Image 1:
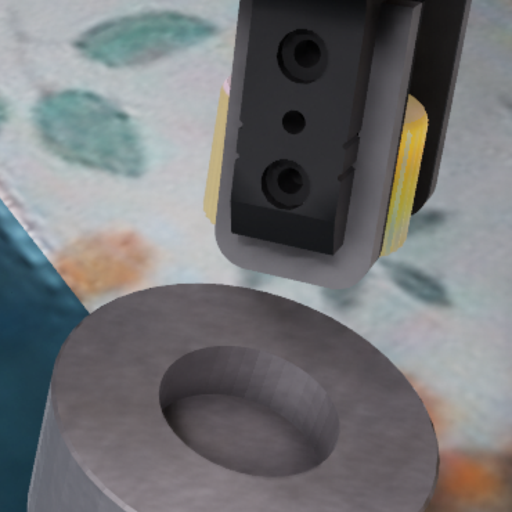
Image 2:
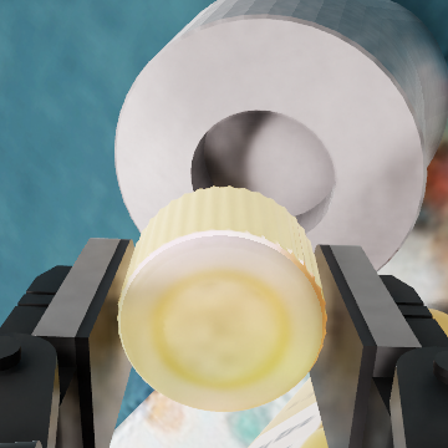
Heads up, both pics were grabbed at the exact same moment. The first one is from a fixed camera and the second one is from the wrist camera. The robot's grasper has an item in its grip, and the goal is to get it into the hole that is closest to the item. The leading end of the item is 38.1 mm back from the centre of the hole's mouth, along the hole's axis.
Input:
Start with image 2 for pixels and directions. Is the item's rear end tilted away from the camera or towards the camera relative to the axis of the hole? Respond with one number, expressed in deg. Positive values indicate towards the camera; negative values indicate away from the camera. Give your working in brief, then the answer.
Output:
Leading end at [223, 274]
10 mm back along its center line: [221, 300]
If it were straight, that would be at [209, 309]
The difference has a component of 11.3 px towards the camera
At about 4.94 px/mm, that's 11.3 / 4.94 = 2.3 mm
Its rear end leans asin(2.3 / 10) = 13° that way, so its leading end points away from the camera
=> 13
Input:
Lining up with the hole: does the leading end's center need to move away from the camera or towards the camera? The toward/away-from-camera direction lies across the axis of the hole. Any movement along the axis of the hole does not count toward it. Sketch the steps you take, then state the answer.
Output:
Image 2: leading end at [223, 274], hole at [261, 181]
Image 1: leading end at [304, 221], hole at [250, 408]
Let g be the gap along the axis, d the offset away from image 2's camera, and s the offset to the right in image 2
s ≈ -0.1 mm
In image 2 it looks 16.5 mm out along the axis: 0.47 g + 0.88 d = 16.5
In image 1 it looks 29.1 mm out along the axis: 0.75 g - 0.29 d + 0.59 s = 29.1
Solving: g = 38.2 mm, d = -1.7 mm
=> away
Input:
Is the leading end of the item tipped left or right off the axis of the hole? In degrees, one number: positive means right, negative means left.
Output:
-8
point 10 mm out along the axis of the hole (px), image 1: [265, 364]
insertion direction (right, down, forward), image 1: [-0.23, 0.70, 0.68]
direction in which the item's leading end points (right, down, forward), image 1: [-0.13, 0.86, 0.49]
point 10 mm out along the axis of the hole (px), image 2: [252, 203]
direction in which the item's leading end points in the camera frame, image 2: [0.06, -0.45, 0.89]
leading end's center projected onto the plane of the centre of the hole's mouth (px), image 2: [263, 174]
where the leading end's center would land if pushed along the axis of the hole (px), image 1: [242, 402]
